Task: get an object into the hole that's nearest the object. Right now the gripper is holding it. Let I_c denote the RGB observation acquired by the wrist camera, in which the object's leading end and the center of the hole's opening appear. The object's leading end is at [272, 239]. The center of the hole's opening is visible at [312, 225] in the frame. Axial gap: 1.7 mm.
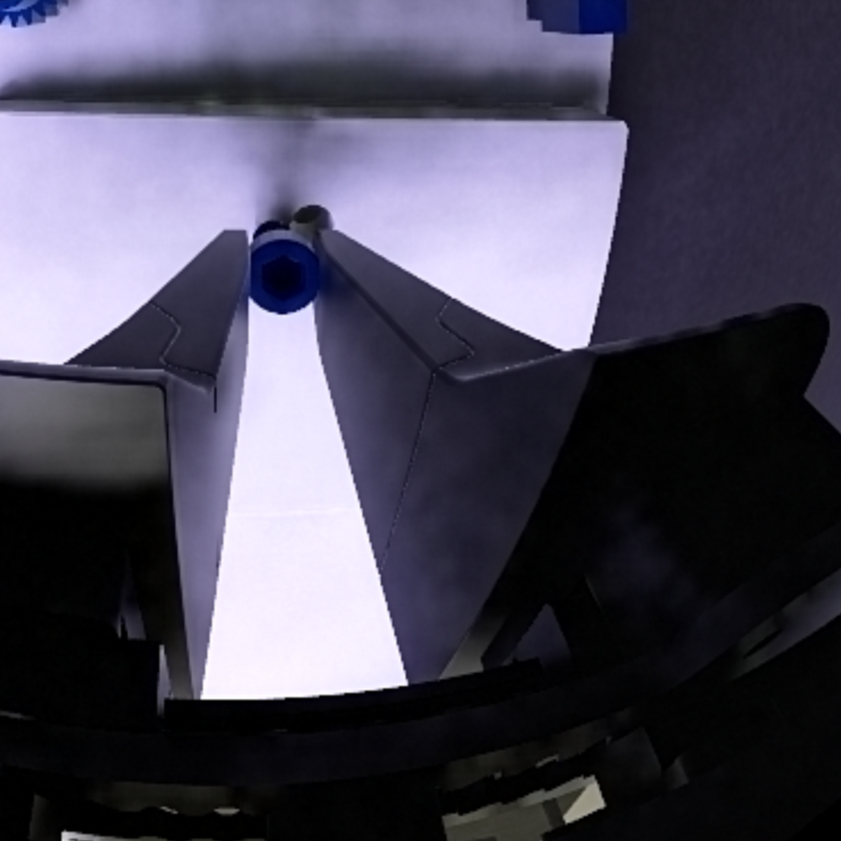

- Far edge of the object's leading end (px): [278, 258]
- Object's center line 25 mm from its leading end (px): [281, 272]
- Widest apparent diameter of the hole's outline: 44 px
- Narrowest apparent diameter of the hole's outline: 40 px
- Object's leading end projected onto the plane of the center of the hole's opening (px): [272, 236]
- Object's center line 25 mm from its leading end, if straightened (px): [284, 293]
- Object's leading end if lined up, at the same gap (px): [313, 228]
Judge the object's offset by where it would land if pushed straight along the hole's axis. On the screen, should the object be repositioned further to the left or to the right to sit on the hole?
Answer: It should be repositioned further to the right.
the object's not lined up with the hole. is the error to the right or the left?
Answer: to the left
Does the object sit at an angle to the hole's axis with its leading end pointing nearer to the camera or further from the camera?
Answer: Further
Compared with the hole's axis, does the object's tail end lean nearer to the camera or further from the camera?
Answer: Nearer
